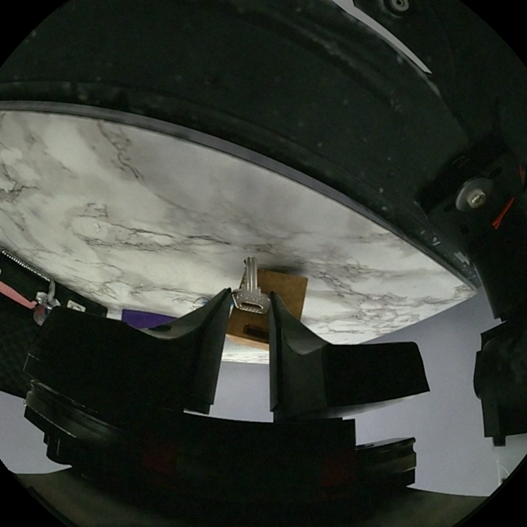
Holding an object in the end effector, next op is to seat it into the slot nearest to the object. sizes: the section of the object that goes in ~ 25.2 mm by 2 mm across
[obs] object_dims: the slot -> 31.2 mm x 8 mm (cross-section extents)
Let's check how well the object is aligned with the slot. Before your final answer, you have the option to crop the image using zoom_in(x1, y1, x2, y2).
zoom_in(170, 220, 330, 380)
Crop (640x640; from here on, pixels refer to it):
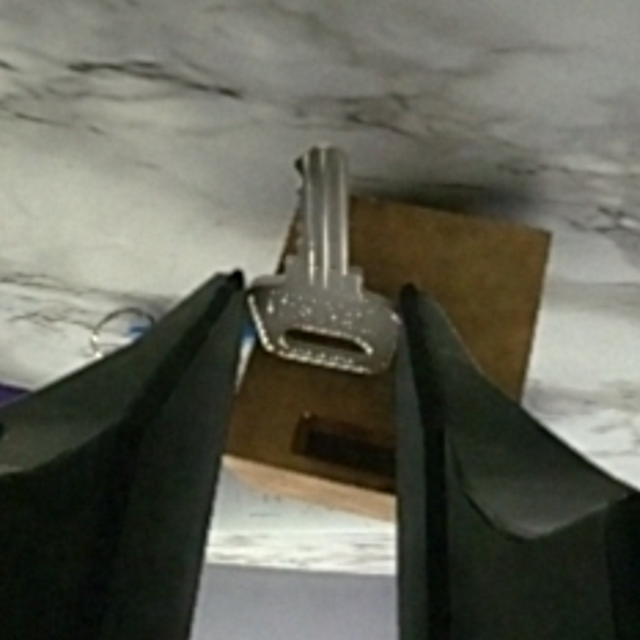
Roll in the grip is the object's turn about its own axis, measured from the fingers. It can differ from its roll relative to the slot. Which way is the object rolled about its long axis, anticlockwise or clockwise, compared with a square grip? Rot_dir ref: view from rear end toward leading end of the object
clockwise
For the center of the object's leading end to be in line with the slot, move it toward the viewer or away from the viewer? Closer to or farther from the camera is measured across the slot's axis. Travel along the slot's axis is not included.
toward
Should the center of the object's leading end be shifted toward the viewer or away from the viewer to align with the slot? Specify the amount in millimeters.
16.9 mm toward
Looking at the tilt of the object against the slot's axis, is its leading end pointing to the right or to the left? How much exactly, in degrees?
10 degrees left
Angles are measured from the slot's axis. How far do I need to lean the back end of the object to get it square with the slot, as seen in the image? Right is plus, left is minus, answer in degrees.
-10°
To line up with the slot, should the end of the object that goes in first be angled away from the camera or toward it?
away
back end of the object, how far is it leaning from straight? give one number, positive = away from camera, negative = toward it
+11°
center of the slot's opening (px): (379,452)
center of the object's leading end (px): (325,360)
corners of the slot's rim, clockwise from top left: (300,411), (471,448), (461,492), (288,453)
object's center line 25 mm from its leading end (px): (323,270)
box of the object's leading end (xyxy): [266, 344, 385, 377]
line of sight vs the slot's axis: 15 degrees
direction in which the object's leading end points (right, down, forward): [-0.03, 0.71, 0.70]
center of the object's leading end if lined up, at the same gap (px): (376,442)
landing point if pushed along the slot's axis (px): (330,373)
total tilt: 15 degrees
